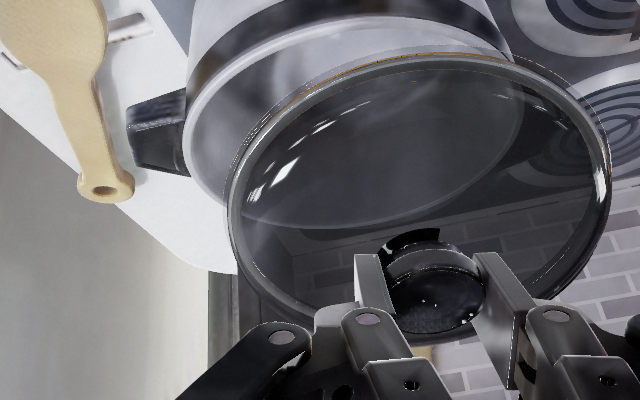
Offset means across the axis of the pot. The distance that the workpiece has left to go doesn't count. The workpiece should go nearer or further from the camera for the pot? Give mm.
Further, 12 mm.

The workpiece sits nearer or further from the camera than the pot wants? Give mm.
Nearer, 12 mm.

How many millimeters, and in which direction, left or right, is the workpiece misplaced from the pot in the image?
16 mm, right

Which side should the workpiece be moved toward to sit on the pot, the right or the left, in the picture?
left

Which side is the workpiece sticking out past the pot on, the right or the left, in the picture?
right

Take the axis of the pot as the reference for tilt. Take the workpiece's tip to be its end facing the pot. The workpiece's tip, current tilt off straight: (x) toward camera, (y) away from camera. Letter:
y

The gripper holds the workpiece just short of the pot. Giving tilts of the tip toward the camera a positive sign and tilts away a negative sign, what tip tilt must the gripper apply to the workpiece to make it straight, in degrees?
+18°

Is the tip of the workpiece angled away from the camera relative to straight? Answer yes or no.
yes
